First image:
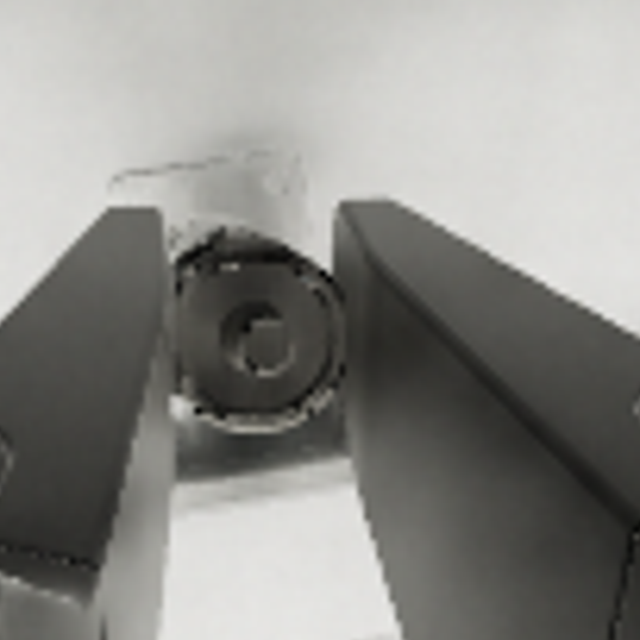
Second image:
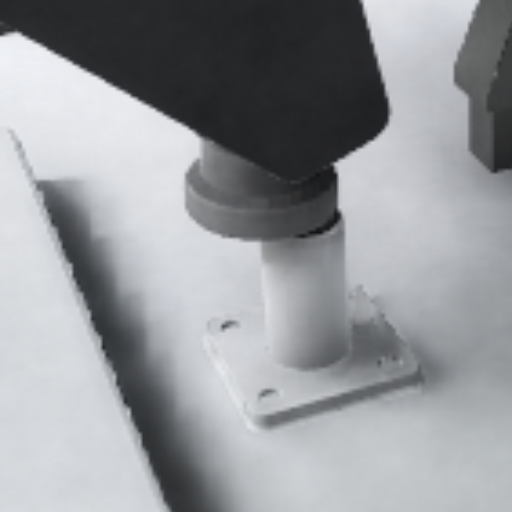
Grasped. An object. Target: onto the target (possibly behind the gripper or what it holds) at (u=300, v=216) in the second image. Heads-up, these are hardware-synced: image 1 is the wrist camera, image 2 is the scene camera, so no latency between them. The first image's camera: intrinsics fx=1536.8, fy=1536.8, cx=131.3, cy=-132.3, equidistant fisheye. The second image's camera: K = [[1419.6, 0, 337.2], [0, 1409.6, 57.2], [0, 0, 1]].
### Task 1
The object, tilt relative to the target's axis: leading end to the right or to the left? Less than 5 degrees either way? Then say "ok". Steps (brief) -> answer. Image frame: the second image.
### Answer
Leading end at (261, 204)
10 mm back along its center line: (260, 109)
If it were straight, that would be at (253, 110)
The difference has a component of 6.5 px to the right
At about 10.89 px/mm, that's 6.5 / 10.89 = 0.6 mm
Its rear end leans asin(0.6 / 10) = 3° that way, so its leading end points to the left
Final answer: ok
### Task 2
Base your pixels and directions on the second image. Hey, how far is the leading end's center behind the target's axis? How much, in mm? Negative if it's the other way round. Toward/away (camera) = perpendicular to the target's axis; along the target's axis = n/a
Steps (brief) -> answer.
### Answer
Leading end at (261, 204), target at (300, 216)
Gap along the axis ≈ 2.1 mm
Pushed straight on, it lands at (263, 223)
Its miss has a component of 3.9 px toward the viewer
Scale that way ≈ 5.32 px/mm
Offset = 3.9 / 5.32 = 0.7 mm
Final answer: -0.7
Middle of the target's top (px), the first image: (233, 276)
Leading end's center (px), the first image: (237, 324)
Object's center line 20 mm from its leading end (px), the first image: (264, 344)
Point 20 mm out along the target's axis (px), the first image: (261, 304)
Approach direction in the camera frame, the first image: [-0.03, 0.17, 0.99]
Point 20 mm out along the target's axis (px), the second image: (286, 26)
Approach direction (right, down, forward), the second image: [0.05, 0.91, 0.41]
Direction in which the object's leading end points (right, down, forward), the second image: [-0.01, 0.92, 0.39]
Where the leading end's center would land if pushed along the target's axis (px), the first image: (235, 321)
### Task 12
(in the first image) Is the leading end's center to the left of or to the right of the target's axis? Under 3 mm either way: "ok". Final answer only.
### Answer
ok
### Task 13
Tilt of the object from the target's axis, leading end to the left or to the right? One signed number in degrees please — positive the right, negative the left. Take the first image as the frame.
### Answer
+1
